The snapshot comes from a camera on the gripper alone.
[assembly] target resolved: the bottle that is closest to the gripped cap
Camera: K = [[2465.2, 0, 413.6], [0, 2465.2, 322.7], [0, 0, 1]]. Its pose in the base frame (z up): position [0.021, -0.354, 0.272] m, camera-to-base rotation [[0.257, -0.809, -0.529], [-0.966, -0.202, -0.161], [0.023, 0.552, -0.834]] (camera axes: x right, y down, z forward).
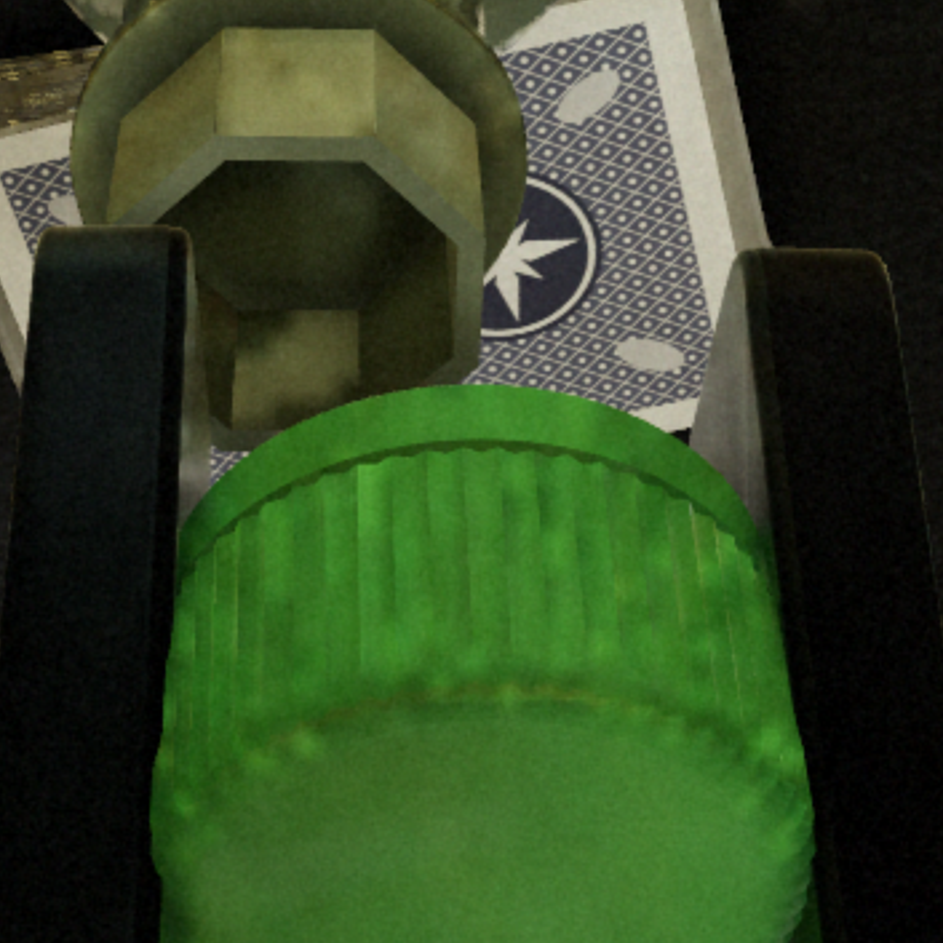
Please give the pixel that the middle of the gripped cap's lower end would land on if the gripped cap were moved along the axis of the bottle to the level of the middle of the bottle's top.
(444, 272)
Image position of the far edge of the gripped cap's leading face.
(461, 801)
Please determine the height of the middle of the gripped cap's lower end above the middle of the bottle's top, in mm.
27
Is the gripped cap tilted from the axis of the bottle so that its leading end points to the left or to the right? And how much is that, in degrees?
0 deg
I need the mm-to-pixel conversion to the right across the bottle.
19.0
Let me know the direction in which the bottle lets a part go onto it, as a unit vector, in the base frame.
[0.00, 0.00, -1.00]
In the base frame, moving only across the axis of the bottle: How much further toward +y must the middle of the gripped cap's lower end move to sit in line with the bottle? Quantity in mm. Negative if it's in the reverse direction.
7
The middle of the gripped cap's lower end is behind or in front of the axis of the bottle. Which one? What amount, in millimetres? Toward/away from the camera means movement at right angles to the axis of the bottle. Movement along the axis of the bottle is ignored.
2 mm in front
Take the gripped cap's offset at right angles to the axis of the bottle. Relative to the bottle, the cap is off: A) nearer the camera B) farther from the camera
A
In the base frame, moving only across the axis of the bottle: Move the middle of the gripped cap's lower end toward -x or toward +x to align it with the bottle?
-x
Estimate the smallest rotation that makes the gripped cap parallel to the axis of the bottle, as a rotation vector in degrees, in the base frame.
[-2, 6, 0]
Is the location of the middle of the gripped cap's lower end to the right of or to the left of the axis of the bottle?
Right
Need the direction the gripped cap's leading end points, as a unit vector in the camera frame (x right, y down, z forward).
[-0.02, -0.64, 0.76]
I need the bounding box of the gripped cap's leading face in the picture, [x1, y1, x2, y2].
[162, 380, 766, 801]
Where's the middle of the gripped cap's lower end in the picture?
(465, 607)
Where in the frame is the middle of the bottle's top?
(293, 301)
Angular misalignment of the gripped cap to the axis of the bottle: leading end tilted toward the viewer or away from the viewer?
Toward
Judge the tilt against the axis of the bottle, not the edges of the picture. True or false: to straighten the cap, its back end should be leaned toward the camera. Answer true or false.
true
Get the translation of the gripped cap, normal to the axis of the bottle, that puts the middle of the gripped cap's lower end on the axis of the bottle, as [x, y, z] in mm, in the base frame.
[-3.7, 7.3, 0.0]
